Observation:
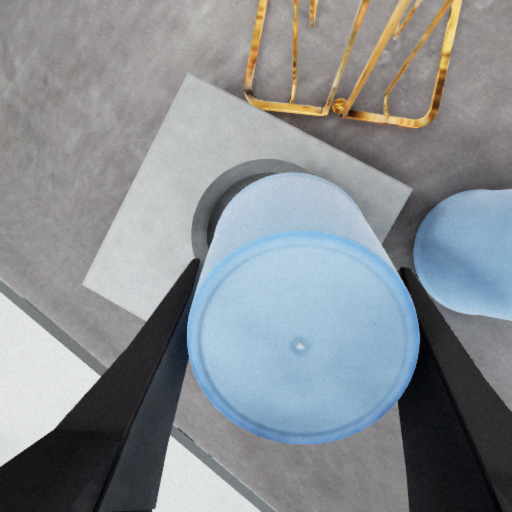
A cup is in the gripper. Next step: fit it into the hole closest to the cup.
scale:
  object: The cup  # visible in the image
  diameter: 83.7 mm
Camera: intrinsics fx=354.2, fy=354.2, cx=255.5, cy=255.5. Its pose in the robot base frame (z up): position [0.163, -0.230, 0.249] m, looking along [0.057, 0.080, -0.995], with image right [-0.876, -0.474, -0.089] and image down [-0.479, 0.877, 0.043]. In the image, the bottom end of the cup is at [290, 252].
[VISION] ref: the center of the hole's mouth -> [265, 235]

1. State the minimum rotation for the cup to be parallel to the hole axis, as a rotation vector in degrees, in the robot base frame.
[8, 6, 0]
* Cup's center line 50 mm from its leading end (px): [293, 279]
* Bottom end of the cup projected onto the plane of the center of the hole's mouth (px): [290, 252]
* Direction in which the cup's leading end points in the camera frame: [0.07, -0.22, 0.97]
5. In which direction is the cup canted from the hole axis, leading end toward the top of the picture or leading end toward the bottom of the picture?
Up
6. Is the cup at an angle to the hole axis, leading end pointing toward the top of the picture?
Yes
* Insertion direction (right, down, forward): [0.09, -0.04, 1.00]
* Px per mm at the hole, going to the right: 1.8
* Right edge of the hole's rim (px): [342, 235]
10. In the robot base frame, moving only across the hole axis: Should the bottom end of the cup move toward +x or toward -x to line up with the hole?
+x
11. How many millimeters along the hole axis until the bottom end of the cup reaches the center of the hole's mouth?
Unclear when looking along the axis: probably 0 to 21 mm. A look from the side would settle it.
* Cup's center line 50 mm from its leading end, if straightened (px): [291, 257]
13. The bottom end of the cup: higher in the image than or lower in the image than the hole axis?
Lower
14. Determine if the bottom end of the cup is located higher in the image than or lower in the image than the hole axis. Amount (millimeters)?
Lower, 9.5 mm
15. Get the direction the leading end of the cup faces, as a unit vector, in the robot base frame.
[0.10, -0.15, -0.98]
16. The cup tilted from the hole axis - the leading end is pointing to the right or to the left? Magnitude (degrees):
Left, 1°
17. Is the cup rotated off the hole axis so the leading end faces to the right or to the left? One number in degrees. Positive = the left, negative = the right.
1
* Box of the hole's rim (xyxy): [191, 158, 342, 310]
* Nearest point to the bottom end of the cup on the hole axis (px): [264, 235]
